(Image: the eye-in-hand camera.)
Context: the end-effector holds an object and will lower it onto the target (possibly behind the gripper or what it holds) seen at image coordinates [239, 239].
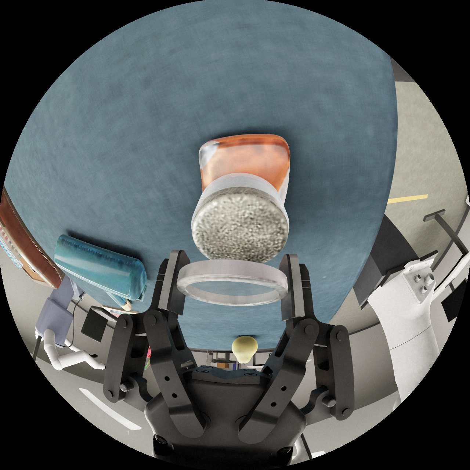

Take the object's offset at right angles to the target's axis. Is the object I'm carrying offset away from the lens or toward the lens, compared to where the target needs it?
It's offset away from the lens.
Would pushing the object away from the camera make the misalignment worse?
Yes
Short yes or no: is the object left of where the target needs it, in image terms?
Yes
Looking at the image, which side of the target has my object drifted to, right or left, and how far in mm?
Left, 3.1 mm
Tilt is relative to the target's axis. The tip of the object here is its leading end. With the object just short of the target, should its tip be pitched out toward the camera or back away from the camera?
Back away from the camera
